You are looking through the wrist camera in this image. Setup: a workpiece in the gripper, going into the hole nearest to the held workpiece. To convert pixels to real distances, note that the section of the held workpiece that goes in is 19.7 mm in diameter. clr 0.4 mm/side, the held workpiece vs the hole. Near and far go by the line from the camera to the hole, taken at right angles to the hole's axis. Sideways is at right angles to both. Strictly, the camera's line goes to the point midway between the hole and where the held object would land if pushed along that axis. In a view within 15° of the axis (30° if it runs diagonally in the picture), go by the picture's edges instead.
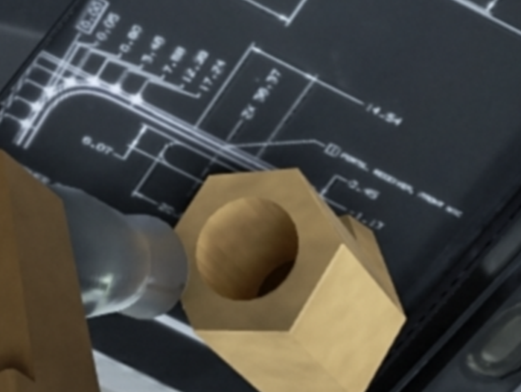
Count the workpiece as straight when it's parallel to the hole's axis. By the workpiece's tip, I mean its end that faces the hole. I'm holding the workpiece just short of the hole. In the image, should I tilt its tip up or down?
Down

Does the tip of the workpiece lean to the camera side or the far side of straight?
It leans to the far side, by 15°.

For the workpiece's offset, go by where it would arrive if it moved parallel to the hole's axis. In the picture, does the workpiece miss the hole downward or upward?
It misses downward in the picture.

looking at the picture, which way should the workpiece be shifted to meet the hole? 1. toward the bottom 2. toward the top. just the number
2

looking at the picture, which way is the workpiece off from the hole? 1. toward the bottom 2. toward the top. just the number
1

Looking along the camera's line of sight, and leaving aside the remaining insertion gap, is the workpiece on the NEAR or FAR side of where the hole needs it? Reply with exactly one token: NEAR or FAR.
FAR

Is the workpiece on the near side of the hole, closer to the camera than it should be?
No
